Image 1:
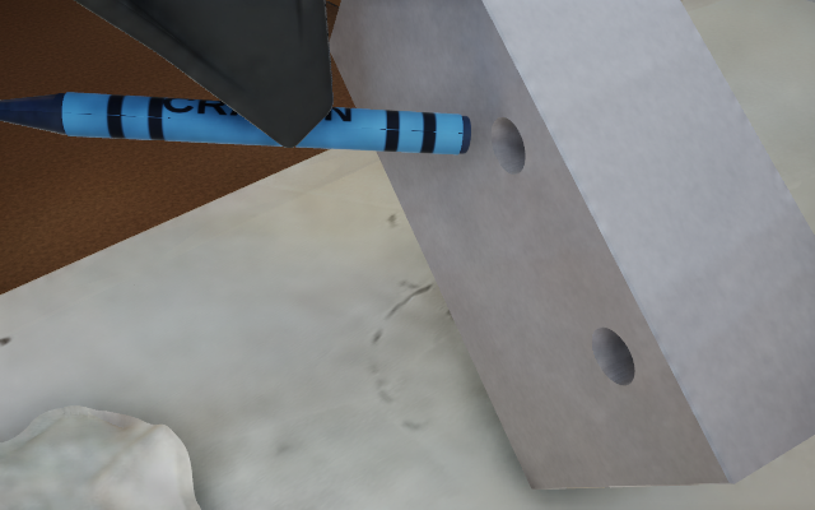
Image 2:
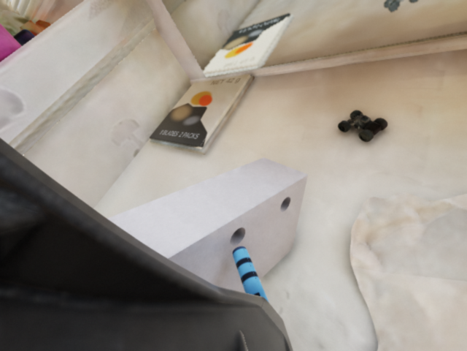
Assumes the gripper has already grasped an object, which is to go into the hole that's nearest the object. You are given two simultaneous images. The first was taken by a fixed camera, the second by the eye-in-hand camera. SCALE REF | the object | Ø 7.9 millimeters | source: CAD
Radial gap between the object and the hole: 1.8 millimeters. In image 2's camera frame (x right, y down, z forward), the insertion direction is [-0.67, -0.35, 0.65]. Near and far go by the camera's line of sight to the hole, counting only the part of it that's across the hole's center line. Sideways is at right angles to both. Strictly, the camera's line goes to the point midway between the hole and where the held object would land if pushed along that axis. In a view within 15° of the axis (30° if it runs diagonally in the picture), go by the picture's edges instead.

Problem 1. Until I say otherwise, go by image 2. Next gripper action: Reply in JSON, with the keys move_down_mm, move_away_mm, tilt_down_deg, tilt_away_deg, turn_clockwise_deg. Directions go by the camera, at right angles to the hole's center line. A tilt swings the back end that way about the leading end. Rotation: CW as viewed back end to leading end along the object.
{"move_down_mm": -5.0, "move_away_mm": 1.7, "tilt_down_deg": -24, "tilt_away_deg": 7, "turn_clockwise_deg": 0}

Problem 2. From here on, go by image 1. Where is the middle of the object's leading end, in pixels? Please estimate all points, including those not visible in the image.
[467, 135]

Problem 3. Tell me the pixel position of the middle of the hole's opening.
[507, 146]

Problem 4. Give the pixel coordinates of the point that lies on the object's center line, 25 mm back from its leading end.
[339, 128]

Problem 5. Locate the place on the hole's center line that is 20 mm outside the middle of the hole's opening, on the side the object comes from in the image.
[419, 175]

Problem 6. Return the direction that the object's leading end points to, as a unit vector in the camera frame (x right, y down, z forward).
[0.99, 0.03, 0.14]

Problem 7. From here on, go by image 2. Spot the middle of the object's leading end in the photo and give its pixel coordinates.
[238, 250]

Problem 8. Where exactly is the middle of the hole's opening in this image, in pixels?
[237, 236]

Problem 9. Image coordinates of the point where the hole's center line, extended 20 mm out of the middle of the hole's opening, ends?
[266, 260]

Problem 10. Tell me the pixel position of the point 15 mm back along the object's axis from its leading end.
[249, 278]

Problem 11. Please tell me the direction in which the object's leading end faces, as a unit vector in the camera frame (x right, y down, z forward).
[-0.30, -0.55, 0.78]

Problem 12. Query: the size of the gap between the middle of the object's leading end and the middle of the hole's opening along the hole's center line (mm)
6

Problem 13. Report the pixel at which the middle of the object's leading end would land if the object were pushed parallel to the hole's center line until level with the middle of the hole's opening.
[231, 243]

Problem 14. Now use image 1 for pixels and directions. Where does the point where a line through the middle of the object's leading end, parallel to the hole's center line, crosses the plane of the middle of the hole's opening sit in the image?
[494, 126]
